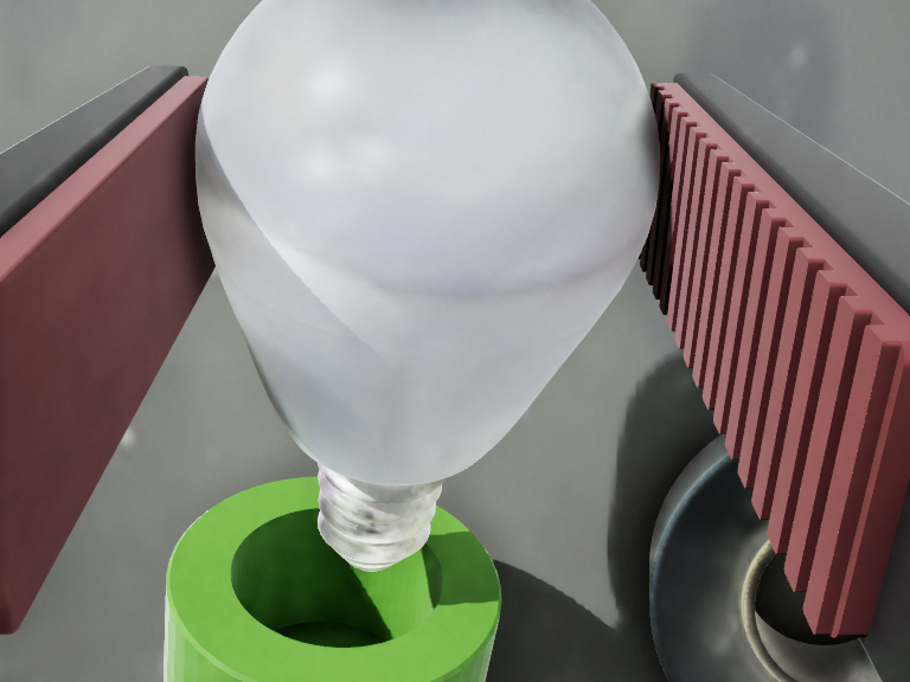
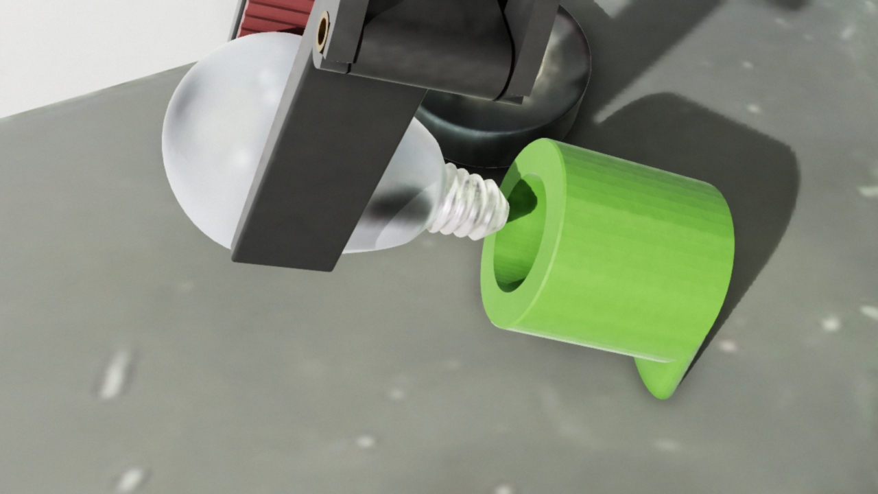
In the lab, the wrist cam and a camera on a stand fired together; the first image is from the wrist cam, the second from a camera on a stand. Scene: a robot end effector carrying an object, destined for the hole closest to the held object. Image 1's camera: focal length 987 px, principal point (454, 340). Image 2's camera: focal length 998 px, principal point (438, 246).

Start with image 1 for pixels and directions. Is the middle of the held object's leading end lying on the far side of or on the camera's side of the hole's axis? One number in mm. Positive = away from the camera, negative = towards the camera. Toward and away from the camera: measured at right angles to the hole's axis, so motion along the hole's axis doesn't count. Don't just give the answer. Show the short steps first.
Image 1: leading end at (369, 557), hole at (338, 571)
Image 2: leading end at (505, 216), hole at (518, 232)
Let g be the gap along the axis, d the offset away from image 1's camera, and s the offset to the right in image 1
s ≈ 4.3 mm
In image 1 it looks 2.4 mm out along the axis: 0.76 g + 0.65 d - 0.01 s = 2.4
In image 2 it looks -3.1 mm across the axis (down is positive): 0.71 d - 0.7 s = -3.1
Solving: g = 3.3 mm, d = -0.1 mm
Final answer: -0.1

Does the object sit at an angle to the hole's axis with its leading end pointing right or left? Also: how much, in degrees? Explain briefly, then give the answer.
Leading end at (369, 557)
50 mm back along its center line: (412, 258)
If it were straight, that would be at (413, 247)
The difference has a component of 0.5 px left
At about 7.99 px/mm, that's 0.5 / 7.99 = 0.1 mm
Its rear end leans asin(0.1 / 50) = 0° that way
Final answer: 0°

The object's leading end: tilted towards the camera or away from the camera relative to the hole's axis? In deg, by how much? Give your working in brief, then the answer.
Leading end at (369, 557)
50 mm back along its center line: (412, 258)
If it were straight, that would be at (413, 247)
The difference has a component of 9.9 px towards the camera
At about 2.96 px/mm, that's 9.9 / 2.96 = 3.3 mm
Its rear end leans asin(3.3 / 50) = 4° that way, so its leading end points away from the camera
Final answer: away, 4°
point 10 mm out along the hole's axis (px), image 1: (345, 518)
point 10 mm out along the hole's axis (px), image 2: (482, 223)
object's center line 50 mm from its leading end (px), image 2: (322, 161)
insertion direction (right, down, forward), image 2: [0.93, 0.22, 0.30]
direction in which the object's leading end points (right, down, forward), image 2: [0.90, 0.26, 0.34]
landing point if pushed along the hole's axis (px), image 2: (517, 219)
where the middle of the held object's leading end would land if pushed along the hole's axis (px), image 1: (366, 575)

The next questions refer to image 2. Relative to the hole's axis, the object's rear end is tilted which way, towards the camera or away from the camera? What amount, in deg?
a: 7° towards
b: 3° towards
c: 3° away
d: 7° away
b
